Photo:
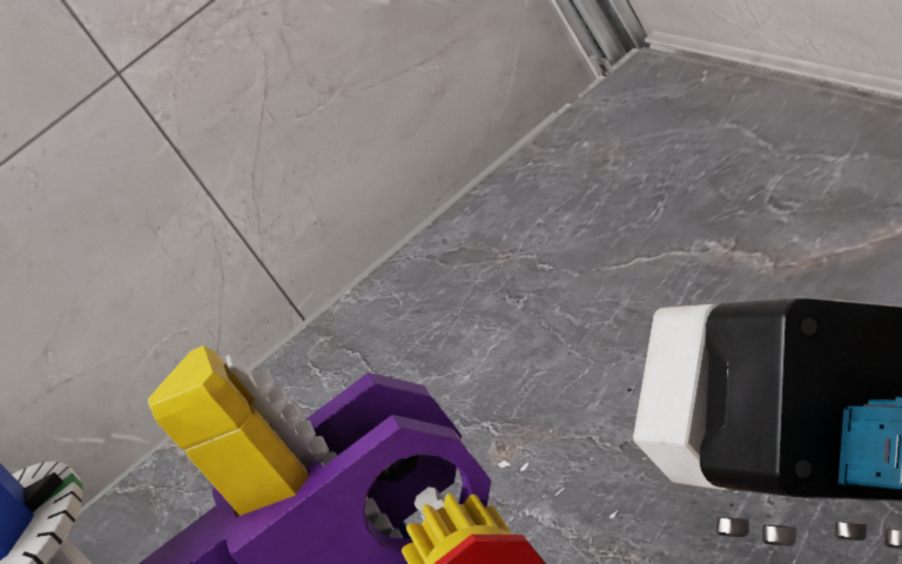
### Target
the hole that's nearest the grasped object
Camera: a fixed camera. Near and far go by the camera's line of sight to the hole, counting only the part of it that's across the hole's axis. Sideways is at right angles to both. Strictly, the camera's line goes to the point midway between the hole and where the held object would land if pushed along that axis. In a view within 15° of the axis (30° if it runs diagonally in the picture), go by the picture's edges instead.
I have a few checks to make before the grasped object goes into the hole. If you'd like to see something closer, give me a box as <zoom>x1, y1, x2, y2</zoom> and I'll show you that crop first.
<zoom>330, 394, 500, 564</zoom>
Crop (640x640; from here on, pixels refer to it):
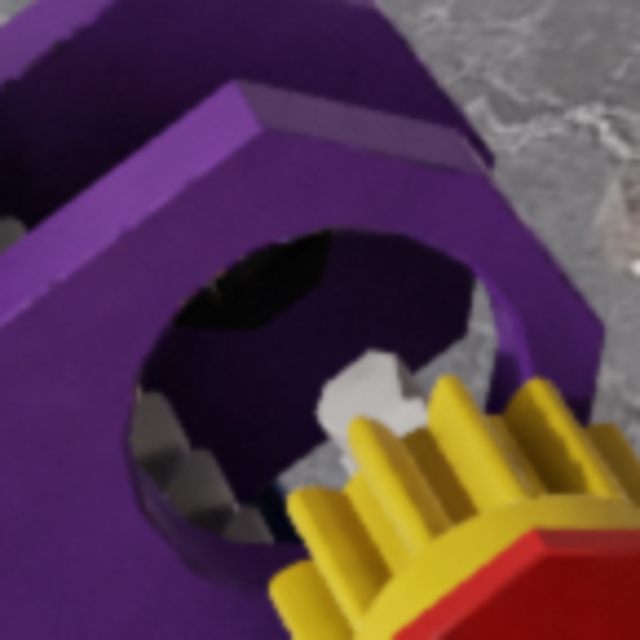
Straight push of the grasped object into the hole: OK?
Not yet. Shift the grasped object 3.1 mm left and 2.6 mm towards the camera. Then push it straight in.
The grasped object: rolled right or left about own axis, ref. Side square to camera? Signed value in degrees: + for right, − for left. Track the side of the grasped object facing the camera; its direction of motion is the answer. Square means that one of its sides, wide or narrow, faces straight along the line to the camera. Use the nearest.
-7
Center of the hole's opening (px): (233, 237)
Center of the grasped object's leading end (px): (363, 387)
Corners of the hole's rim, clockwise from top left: (164, 233), (247, 173), (301, 242), (219, 302)
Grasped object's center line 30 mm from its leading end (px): (492, 601)
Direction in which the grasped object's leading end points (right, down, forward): [-0.30, -0.36, 0.88]
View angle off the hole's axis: 31°
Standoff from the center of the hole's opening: 22.5 mm
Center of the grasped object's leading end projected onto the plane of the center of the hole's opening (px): (284, 244)
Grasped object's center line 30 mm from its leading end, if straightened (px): (481, 600)
